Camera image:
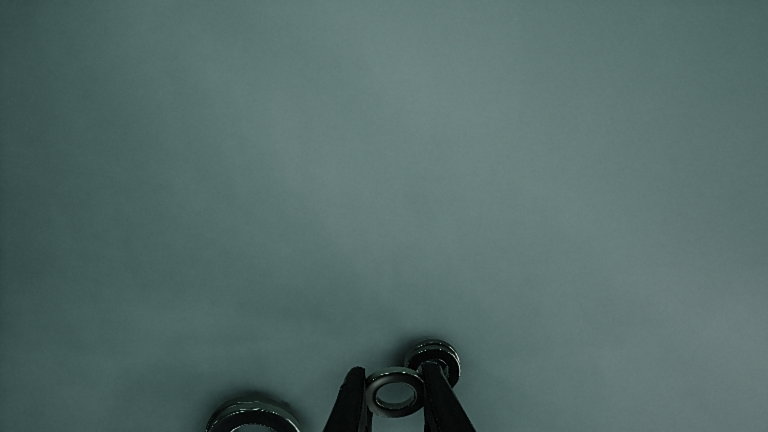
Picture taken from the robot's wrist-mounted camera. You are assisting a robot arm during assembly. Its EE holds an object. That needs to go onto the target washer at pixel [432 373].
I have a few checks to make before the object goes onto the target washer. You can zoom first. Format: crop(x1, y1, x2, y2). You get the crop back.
crop(280, 192, 520, 432)
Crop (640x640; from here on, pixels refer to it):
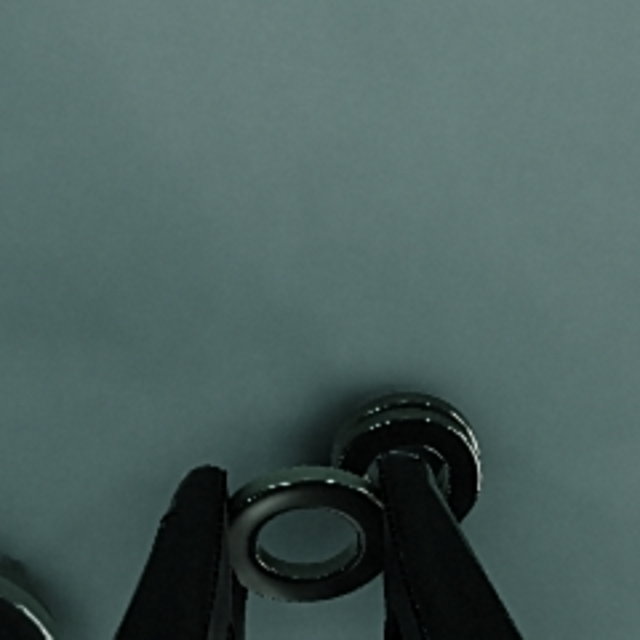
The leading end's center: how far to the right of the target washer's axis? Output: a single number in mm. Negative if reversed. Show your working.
Leading end at (305, 529), target washer at (407, 483)
Gap along the axis ≈ 16.3 mm
Pushed straight on, it lands at (300, 430)
Its miss has a component of 98.8 px to the left
Scale that way ≈ 7.78 px/mm
Offset = 98.8 / 7.78 = 12.7 mm
So: -12.7
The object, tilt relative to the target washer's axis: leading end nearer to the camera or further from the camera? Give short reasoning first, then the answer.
Leading end at (305, 529)
10 mm back along its center line: (312, 622)
If it were straight, that would be at (310, 608)
The difference has a component of 15.8 px further from the camera
At about 8.39 px/mm, that's 15.8 / 8.39 = 1.9 mm
Its back end leans asin(1.9 / 10) = 11° that way, so its leading end points nearer to the camera
So: Nearer
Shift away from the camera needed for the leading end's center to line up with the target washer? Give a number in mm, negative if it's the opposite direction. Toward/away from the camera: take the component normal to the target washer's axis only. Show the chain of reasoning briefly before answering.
Leading end at (305, 529), target washer at (407, 483)
Gap along the axis ≈ 16.3 mm
Pushed straight on, it lands at (300, 430)
Its miss has a component of 66.7 px nearer to the camera
Scale that way ≈ 6.69 px/mm
Offset = 66.7 / 6.69 = 10.0 mm
So: 10.0
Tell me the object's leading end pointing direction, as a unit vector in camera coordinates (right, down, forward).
[-0.03, -0.41, 0.91]
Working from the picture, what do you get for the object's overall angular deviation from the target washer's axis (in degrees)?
11
